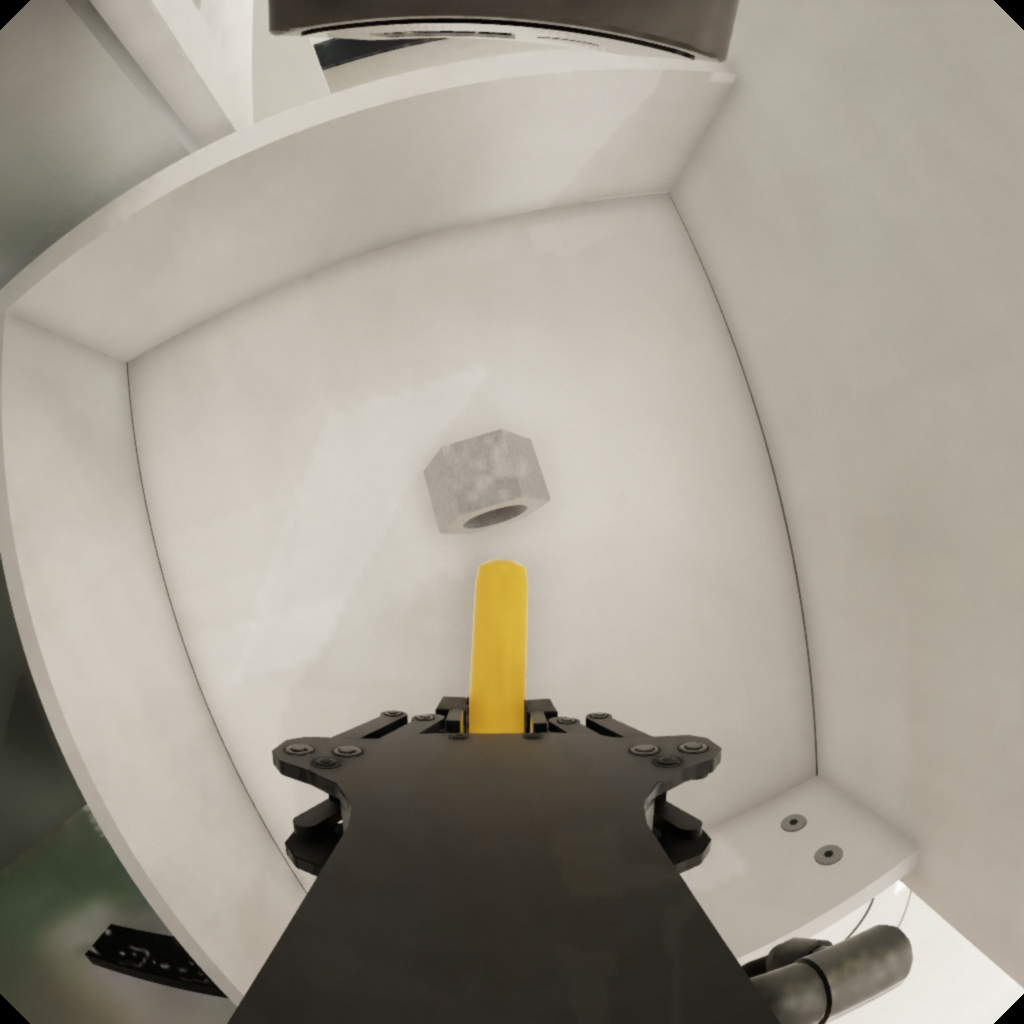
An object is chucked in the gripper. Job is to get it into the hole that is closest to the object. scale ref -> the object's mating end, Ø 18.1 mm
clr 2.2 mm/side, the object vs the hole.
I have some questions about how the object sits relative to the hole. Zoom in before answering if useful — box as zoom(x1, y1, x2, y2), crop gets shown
zoom(360, 480, 650, 770)
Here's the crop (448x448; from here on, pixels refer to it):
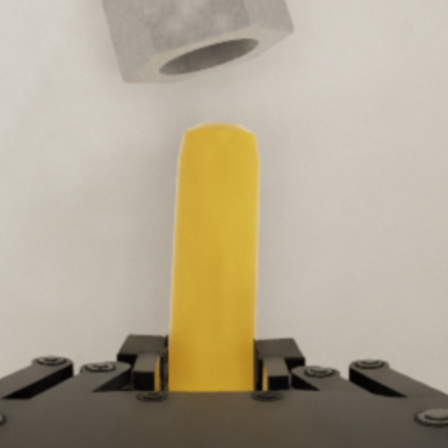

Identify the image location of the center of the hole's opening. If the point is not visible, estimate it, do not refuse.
[209, 57]

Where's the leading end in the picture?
[220, 125]

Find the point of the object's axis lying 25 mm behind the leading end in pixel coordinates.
[216, 239]

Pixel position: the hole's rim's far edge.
[211, 67]

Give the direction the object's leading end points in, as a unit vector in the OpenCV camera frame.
[0.03, -0.97, 0.24]

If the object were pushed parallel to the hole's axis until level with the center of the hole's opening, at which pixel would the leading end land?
[202, 65]

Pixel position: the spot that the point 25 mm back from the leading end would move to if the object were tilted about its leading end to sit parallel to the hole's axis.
[253, 234]

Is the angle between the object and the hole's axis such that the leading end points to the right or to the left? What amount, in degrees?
19° right

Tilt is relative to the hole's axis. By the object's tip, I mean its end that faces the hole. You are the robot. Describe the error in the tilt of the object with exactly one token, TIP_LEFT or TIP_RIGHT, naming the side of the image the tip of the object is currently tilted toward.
TIP_RIGHT

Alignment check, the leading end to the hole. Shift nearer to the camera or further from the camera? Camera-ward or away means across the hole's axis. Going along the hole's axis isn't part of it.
nearer

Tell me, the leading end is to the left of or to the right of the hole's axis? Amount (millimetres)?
2 mm left

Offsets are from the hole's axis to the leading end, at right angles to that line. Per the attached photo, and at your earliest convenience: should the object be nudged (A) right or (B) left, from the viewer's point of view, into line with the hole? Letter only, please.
A
